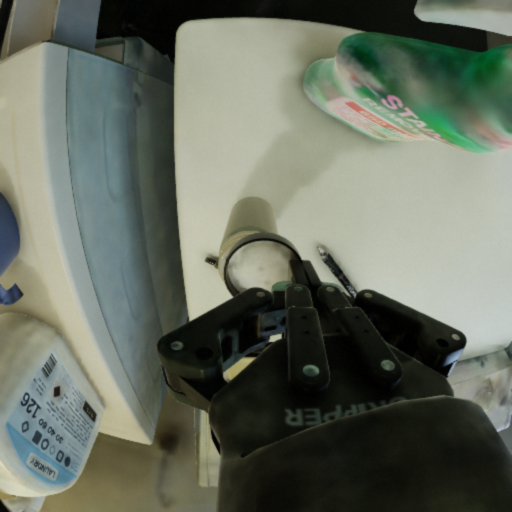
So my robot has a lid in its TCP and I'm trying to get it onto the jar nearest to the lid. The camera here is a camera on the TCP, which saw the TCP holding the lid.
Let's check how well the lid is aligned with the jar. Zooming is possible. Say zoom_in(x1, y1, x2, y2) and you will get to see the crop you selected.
zoom_in(180, 190, 350, 360)
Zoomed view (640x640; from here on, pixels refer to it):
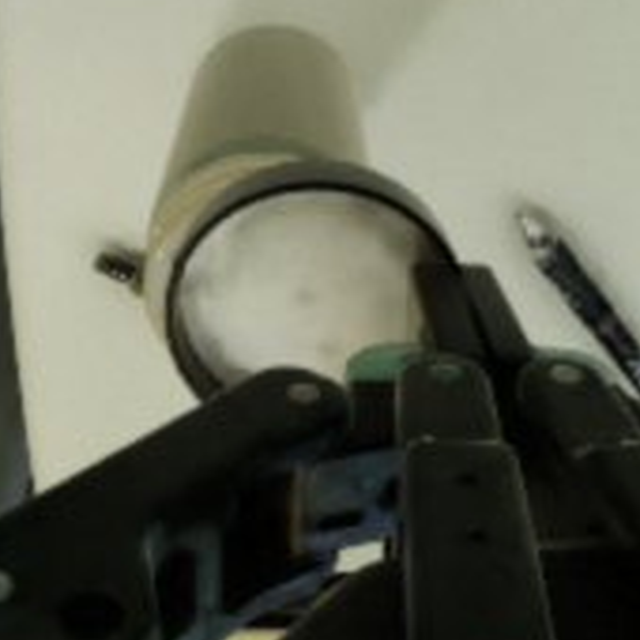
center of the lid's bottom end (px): [315, 292]
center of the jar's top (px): [261, 298]
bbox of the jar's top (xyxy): [143, 190, 381, 394]
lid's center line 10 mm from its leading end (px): [317, 317]
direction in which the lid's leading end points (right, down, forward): [0.00, -0.38, 0.93]
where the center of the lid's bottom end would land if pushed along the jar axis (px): [315, 284]
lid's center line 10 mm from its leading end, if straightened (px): [317, 322]
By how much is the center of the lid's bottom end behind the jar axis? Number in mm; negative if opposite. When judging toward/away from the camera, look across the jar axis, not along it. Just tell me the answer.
-3
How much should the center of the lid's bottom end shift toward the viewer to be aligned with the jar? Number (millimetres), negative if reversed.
-3
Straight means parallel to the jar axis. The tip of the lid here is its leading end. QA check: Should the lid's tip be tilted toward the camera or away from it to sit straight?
The tip should be tilted 6° toward the camera.
